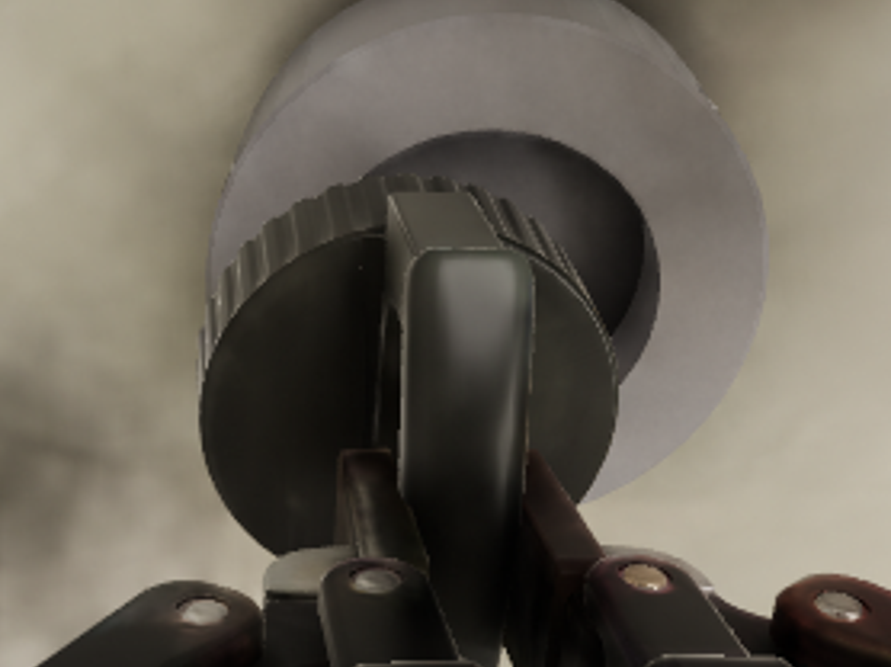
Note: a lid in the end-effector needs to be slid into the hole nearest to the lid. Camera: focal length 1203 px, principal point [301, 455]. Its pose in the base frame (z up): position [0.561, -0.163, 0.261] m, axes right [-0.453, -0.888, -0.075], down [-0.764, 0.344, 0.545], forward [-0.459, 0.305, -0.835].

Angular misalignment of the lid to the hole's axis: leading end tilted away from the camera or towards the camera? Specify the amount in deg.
away, 1.5 deg
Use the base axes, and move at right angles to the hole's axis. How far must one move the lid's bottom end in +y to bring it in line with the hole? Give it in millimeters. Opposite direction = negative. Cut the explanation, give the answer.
-13
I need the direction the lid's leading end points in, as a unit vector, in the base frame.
[0.03, 0.14, -0.99]
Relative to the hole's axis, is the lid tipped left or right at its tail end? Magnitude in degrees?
right, 7.9 deg
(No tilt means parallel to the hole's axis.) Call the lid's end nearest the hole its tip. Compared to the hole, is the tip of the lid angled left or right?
Left.
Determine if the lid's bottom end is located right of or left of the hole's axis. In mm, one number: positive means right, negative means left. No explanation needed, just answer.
-17
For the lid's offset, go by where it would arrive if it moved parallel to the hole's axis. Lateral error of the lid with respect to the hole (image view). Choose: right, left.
Left
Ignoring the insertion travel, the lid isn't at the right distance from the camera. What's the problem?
It's too close to the camera.
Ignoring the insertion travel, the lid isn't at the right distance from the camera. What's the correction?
Move it farther from the camera.
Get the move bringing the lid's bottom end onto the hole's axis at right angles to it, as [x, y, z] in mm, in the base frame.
[-11.7, -13.4, 0.0]
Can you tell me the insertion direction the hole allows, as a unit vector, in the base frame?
[0.00, 0.00, -1.00]
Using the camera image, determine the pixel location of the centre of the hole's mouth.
[480, 301]
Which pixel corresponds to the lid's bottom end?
[393, 364]
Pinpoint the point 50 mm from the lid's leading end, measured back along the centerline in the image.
[438, 524]
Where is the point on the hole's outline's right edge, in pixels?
[660, 290]
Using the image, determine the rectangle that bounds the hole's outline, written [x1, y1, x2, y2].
[307, 131, 660, 447]
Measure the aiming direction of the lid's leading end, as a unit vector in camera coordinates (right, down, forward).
[-0.06, -0.51, 0.86]
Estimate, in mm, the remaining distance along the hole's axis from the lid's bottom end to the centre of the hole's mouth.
35 mm
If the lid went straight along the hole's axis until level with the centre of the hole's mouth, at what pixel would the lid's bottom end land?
[395, 279]
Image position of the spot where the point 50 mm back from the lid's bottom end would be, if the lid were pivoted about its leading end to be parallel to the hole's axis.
[389, 536]
